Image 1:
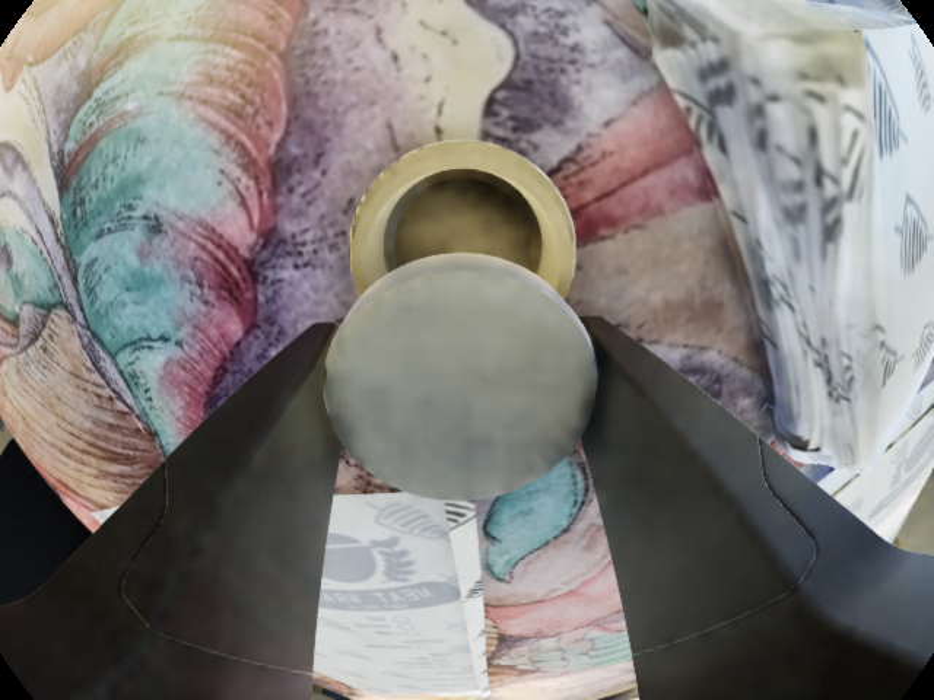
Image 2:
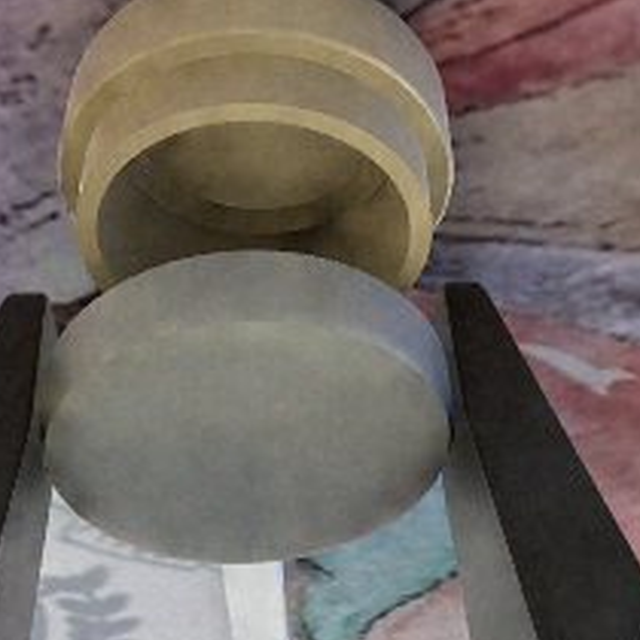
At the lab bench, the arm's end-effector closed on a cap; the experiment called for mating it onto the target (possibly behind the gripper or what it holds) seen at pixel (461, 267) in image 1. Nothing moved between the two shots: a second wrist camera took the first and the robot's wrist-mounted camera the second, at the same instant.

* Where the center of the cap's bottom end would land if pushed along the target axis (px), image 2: (249, 348)
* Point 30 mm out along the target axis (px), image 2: (241, 527)
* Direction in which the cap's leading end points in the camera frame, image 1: [-0.06, -0.44, 0.90]
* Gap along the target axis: 4 mm
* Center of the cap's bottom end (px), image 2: (247, 383)
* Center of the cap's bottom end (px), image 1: (460, 378)
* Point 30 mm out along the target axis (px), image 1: (458, 366)
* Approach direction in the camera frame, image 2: [-0.01, -0.61, 0.79]
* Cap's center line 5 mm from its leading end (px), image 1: (461, 396)
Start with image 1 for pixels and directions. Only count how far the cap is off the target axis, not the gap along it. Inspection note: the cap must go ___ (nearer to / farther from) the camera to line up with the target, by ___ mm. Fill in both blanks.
Nearer to, 16 mm
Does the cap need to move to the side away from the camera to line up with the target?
No
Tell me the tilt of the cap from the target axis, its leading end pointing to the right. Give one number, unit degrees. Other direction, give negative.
-2.9
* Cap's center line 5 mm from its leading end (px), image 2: (248, 426)
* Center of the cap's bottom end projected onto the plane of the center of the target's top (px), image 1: (460, 365)
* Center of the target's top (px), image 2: (253, 237)
